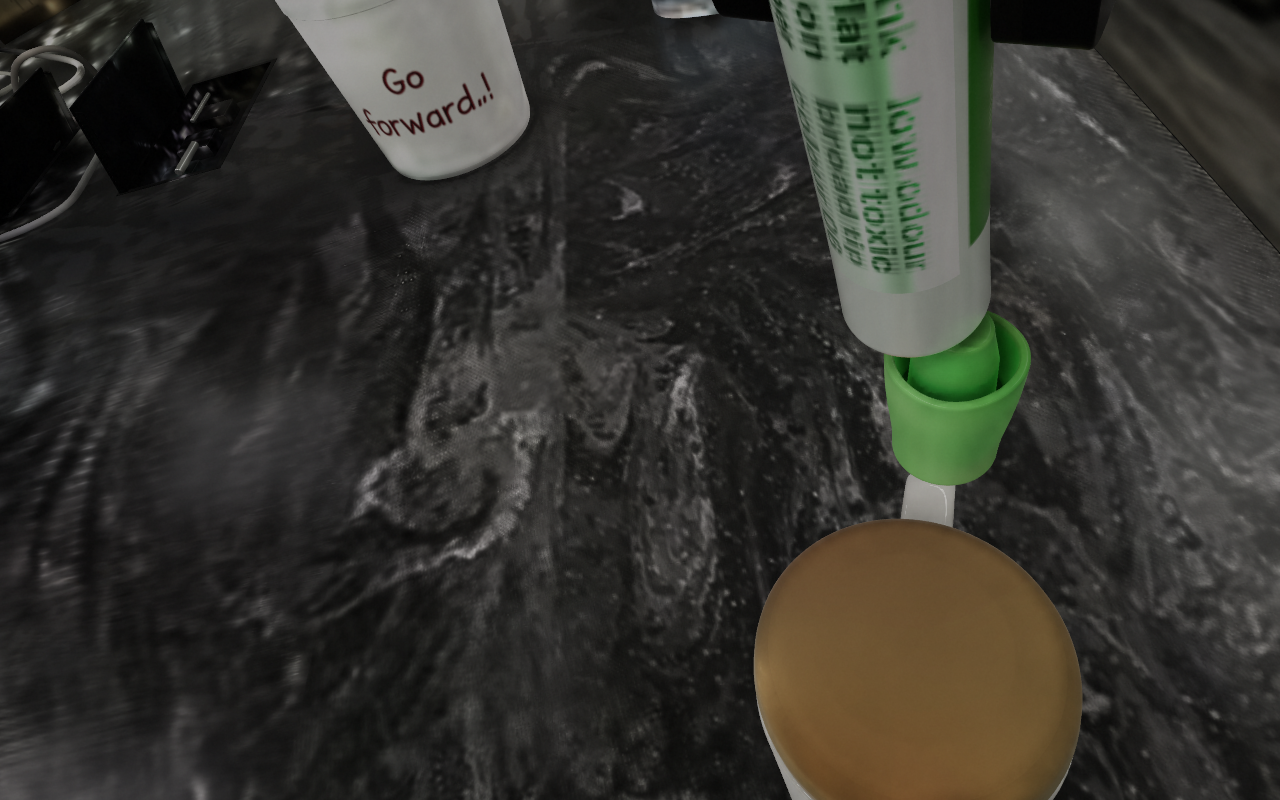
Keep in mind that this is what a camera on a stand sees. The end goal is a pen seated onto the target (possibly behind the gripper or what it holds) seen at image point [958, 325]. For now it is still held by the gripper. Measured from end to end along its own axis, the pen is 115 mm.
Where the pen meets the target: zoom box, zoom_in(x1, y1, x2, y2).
zoom_in(720, 40, 1100, 420)
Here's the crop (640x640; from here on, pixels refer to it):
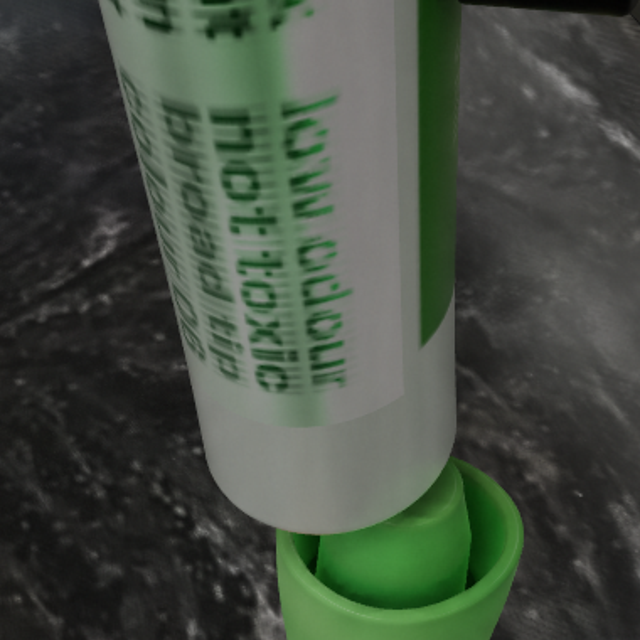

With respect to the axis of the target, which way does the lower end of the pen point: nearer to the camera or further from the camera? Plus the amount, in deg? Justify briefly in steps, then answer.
If it were straight, the pen would be seen about 44° from end-on
It's seen about 32° from end-on
Its upper end leans 44 - 32 = 12° nearer to the camera, so its lower end points further from the camera
Answer: 12 degrees further

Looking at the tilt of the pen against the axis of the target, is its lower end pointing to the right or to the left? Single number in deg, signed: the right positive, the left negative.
4

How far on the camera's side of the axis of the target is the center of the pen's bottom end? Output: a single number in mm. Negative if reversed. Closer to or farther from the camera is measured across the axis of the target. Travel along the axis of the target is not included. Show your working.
Lower end at [326, 434], target at [401, 481]
Gap along the axis ≈ 3.5 mm
Pushed straight on, it lands at [324, 465]
Its miss has a component of 13.3 px further from the camera
Scale that way ≈ 9.37 px/mm
Offset = 13.3 / 9.37 = 1.4 mm
Answer: -1.4

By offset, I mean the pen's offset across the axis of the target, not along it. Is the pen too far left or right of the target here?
left

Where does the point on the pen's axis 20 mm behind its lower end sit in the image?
[308, 271]

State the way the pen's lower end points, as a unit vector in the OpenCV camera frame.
[0.36, 0.42, 0.83]

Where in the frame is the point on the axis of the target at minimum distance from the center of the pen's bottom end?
[405, 450]

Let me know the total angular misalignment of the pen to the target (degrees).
13
